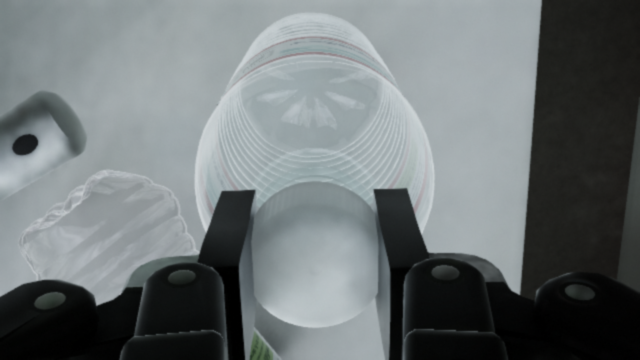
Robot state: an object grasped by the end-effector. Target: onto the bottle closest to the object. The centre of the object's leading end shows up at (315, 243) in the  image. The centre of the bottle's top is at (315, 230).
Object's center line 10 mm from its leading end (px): (315, 266)
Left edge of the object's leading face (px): (248, 245)
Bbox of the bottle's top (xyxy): [249, 167, 381, 290]
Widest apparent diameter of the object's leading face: 134 px
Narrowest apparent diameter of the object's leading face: 119 px
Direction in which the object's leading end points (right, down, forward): [0.00, -0.37, 0.93]
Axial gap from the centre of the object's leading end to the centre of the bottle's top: 7 mm
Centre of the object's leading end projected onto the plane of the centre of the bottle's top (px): (315, 231)
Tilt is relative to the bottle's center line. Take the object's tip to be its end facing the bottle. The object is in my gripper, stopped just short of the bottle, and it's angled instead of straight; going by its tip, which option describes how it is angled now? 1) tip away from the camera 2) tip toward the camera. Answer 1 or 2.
2
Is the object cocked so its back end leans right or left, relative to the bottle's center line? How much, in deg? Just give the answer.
Left, 1°
